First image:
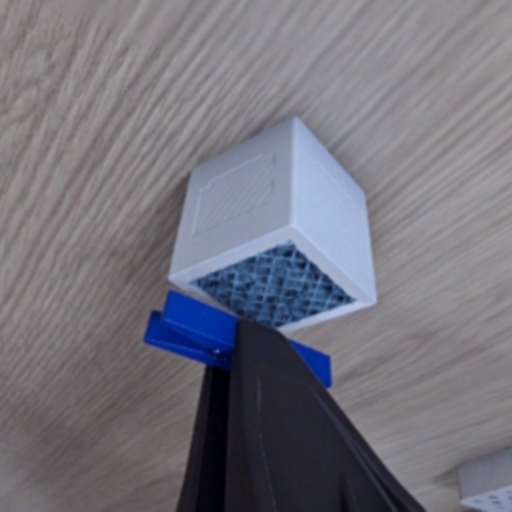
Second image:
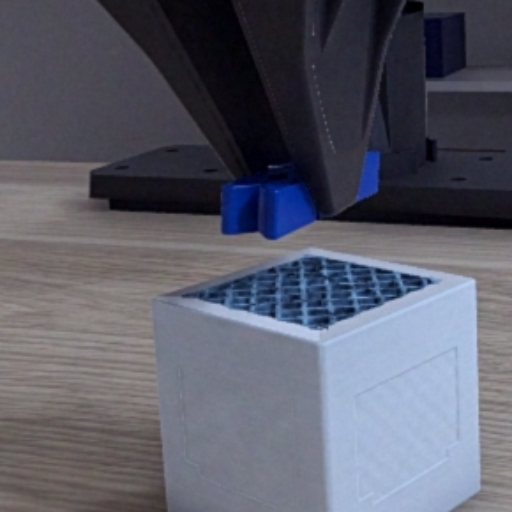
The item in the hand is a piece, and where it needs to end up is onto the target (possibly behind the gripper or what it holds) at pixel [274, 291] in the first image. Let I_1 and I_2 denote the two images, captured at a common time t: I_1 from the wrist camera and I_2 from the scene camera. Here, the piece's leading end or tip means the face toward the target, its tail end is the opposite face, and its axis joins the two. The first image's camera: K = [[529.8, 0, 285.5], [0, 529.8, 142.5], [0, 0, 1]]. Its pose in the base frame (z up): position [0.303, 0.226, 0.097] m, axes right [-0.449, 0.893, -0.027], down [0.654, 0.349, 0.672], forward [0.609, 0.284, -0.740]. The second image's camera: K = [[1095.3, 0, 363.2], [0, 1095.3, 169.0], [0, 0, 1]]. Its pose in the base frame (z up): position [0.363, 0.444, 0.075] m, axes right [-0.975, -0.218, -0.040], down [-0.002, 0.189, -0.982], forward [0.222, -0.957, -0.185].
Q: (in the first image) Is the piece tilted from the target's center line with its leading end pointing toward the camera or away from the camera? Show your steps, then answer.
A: If it were straight, the piece would be seen about 62° from end-on
It's seen about 58° from end-on
Its tail end leans 62 - 58 = 4° toward the camera, so its leading end points away from the camera
=> Away
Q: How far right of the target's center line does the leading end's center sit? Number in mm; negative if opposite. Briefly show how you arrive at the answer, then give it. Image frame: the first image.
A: Leading end at (245, 332), target at (274, 291)
Gap along the axis ≈ 11.6 mm
Pushed straight on, it lands at (249, 289)
Its miss has a component of 24.8 px left
Scale that way ≈ 3.93 px/mm
Offset = 24.8 / 3.93 = 6.3 mm
=> -6.3
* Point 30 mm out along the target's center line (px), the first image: (268, 415)
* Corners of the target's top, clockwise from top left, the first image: (164, 278), (293, 222), (380, 304), (259, 343)
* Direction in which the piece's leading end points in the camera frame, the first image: [0.02, -0.61, 0.79]
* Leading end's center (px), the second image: (306, 212)
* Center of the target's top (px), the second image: (314, 288)
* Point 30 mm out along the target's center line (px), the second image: (305, 109)
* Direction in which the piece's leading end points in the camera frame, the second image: [-0.04, 0.98, 0.17]
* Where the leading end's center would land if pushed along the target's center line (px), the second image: (309, 278)
